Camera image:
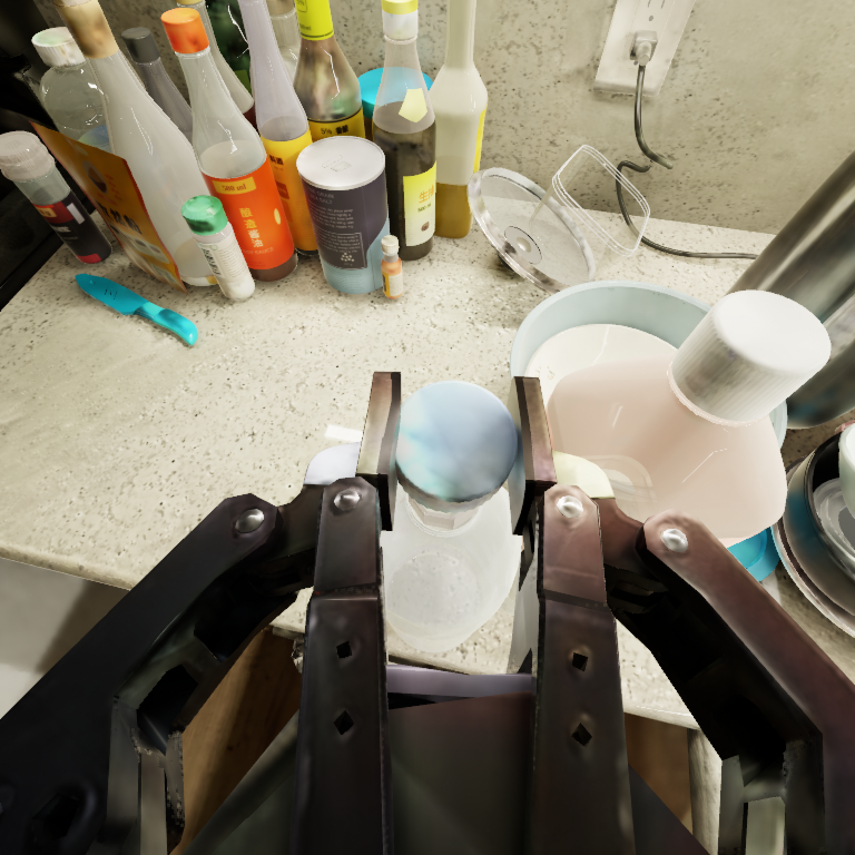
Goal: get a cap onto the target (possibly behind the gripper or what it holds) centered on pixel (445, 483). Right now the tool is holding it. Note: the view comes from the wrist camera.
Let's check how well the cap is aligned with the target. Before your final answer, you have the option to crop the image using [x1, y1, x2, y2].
[360, 340, 610, 590]
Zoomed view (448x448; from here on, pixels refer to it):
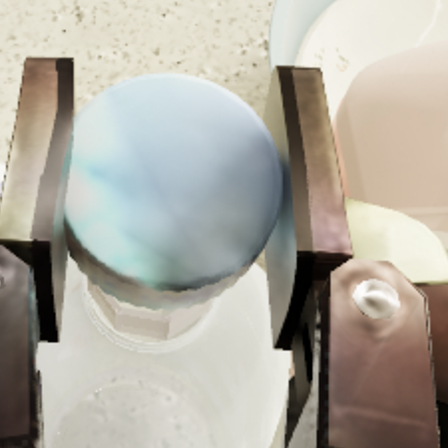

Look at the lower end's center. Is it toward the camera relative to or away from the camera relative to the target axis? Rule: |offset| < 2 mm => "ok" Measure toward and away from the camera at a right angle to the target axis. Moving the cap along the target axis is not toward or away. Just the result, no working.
Toward

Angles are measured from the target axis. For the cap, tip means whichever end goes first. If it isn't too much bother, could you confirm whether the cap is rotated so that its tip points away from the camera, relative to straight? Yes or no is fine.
Yes
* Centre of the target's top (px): (153, 257)
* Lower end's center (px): (162, 205)
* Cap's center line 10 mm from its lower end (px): (166, 185)
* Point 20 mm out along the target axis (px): (158, 212)
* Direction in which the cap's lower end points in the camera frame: [-0.01, 0.35, 0.94]
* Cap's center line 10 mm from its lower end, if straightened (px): (166, 174)
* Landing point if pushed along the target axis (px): (153, 288)
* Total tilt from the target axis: 9°
